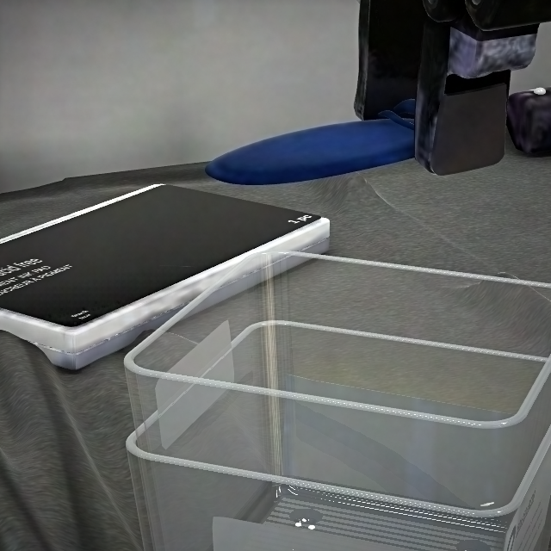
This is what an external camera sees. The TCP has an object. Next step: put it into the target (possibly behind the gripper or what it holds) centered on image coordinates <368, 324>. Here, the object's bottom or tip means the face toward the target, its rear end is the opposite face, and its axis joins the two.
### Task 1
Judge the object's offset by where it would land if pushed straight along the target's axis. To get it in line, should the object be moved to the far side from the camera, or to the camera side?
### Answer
To the far side from the camera, 6.8 mm.
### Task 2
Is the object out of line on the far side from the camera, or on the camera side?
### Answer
On the camera side, 6.8 mm.
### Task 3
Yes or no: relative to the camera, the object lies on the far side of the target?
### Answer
No
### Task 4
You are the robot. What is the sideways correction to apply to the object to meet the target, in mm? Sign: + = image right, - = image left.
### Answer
+9.9 mm
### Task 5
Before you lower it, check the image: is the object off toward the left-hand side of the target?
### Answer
Yes
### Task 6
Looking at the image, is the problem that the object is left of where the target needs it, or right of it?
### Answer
It's left of it.
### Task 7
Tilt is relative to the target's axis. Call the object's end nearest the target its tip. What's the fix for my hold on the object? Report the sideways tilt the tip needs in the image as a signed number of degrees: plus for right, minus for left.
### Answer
-3°
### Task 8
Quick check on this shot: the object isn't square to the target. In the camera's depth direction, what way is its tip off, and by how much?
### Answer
Away from the camera, 10°
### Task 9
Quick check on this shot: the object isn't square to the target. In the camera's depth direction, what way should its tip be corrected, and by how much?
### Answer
Toward the camera, 10°
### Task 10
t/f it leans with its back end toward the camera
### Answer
true
